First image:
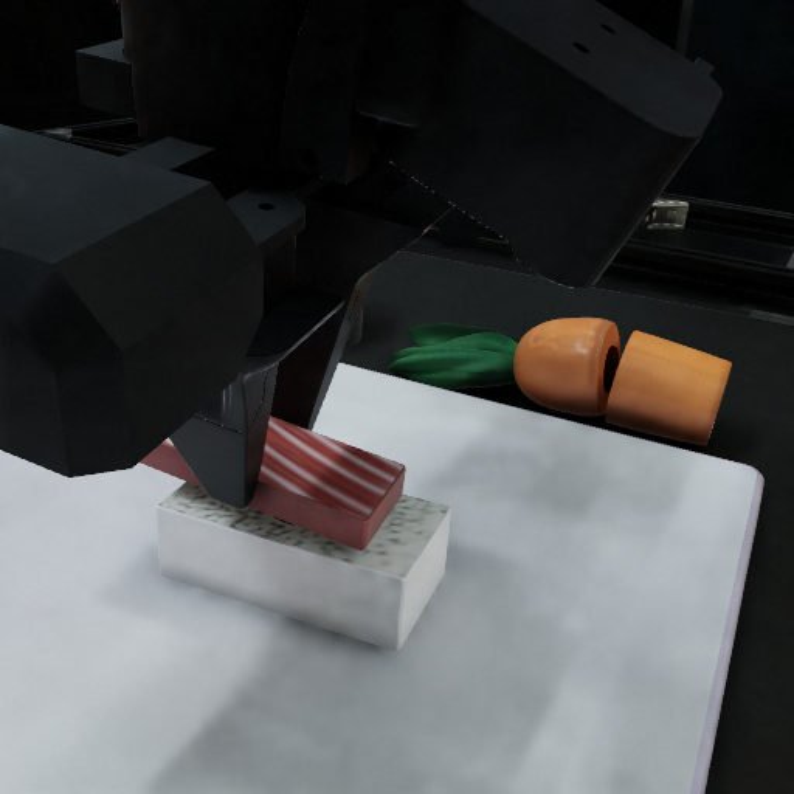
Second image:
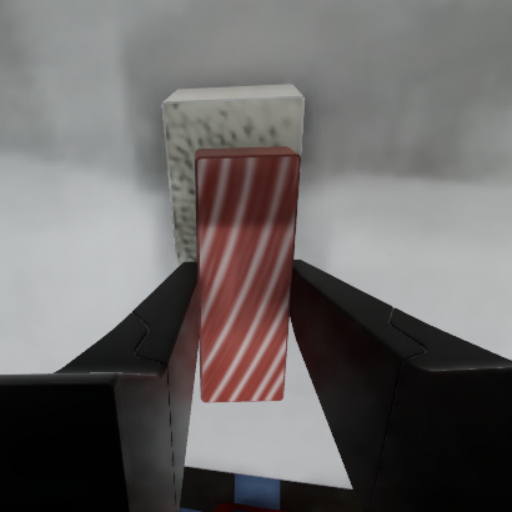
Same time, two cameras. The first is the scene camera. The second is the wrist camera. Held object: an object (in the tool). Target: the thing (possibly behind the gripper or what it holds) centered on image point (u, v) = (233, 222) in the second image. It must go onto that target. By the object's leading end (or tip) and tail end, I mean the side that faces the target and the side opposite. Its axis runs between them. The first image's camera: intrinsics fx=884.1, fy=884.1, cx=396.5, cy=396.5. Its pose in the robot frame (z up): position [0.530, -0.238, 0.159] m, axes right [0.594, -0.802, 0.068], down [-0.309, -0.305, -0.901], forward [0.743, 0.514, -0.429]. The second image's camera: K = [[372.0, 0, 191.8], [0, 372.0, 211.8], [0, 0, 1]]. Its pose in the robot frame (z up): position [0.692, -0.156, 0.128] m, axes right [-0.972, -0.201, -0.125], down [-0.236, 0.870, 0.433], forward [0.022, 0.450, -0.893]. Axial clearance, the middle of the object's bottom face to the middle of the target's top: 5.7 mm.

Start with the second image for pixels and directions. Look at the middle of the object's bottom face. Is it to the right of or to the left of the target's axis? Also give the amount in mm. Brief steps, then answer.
Leading end at (239, 274), target at (233, 222)
Gap along the axis ≈ 5.7 mm
Pushed straight on, it lands at (240, 263)
Its miss has a component of 8.5 px to the right
Scale that way ≈ 3.36 px/mm
Offset = 8.5 / 3.36 = 2.5 mm
Final answer: 2.5 mm right
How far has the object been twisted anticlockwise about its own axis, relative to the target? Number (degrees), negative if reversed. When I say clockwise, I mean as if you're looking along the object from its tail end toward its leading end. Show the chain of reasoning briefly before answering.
Across its leading end, its midline runs from (197, 275) to (282, 273)
Matched to the target, that would run from (197, 276) to (282, 272)
So it's rolled about 1° clockwise
Final answer: -1
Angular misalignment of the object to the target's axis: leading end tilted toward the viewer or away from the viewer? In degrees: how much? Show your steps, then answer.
Leading end at (239, 274)
10 mm back along its center line: (244, 292)
If it were straight, that would be at (239, 295)
The difference has a component of 3.1 px toward the viewer
At about 2.99 px/mm, that's 3.1 / 2.99 = 1.0 mm
Its tail end leans asin(1.0 / 10) = 6° that way, so its leading end points away from the viewer
Final answer: 6 degrees away
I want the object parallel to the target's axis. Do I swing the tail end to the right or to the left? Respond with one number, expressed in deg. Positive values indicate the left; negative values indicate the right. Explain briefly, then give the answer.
Leading end at (239, 274)
10 mm back along its center line: (244, 292)
If it were straight, that would be at (239, 295)
The difference has a component of 4.9 px to the right
At about 3.75 px/mm, that's 4.9 / 3.75 = 1.3 mm
Its tail end leans asin(1.3 / 10) = 7° that way, so its leading end points to the left
Final answer: +7
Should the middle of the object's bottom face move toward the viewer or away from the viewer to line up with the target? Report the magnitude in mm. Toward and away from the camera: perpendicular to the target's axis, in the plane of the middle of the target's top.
14.0 mm toward
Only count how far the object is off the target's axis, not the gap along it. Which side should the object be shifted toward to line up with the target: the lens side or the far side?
the lens side
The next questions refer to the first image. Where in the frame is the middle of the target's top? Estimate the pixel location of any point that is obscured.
(306, 503)
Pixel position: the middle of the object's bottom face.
(256, 475)
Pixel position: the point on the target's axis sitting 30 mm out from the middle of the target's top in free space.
(309, 402)
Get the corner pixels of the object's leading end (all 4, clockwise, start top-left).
(109, 454), (166, 407), (403, 496), (362, 555)
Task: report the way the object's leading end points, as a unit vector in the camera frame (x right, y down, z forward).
[-0.11, 0.82, 0.57]
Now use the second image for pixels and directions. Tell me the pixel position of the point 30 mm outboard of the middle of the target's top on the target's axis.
(229, 285)
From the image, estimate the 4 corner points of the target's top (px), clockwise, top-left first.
(160, 100), (306, 94), (290, 319), (180, 315)
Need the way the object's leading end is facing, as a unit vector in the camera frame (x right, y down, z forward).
[0.00, -0.34, 0.94]
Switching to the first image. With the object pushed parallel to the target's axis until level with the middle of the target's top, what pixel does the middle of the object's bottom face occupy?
(256, 493)
